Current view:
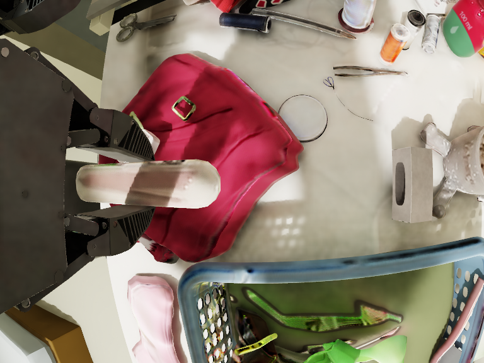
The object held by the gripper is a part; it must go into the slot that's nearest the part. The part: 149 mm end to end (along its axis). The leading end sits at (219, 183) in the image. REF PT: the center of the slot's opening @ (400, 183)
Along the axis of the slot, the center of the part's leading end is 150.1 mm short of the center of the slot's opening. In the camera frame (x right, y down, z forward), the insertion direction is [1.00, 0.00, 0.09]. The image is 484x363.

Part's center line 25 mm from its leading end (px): (186, 183)
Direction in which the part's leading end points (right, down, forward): [0.97, 0.00, -0.25]
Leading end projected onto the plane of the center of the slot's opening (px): (401, 183)
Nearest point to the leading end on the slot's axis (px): (219, 184)
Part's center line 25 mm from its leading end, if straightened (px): (182, 184)
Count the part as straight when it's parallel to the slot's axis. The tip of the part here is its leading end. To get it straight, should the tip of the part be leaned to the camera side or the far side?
Lean it 20° to the far side.
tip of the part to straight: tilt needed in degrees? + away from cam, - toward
+20°
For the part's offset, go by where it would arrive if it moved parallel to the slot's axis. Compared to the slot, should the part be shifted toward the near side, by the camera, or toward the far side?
Toward the far side, 2.2 mm.
